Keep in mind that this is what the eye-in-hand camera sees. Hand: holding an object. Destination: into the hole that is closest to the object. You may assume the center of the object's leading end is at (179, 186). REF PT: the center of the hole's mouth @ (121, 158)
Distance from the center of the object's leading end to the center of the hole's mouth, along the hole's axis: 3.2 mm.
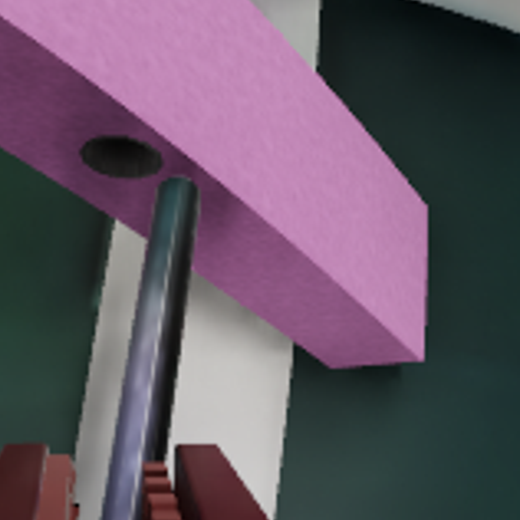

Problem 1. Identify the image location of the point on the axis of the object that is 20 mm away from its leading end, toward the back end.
(160, 314)
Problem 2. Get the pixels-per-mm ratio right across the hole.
7.9
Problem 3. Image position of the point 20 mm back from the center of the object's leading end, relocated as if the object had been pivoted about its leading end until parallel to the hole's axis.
(160, 332)
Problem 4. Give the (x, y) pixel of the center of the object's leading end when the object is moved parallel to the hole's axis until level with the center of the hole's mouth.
(182, 165)
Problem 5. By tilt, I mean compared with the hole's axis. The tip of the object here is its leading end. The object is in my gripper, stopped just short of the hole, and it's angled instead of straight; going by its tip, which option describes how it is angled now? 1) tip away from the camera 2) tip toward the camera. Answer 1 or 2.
1
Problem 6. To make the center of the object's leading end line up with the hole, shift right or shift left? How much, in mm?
Left, 7.7 mm
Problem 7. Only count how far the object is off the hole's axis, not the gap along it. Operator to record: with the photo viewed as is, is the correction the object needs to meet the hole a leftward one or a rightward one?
Leftward
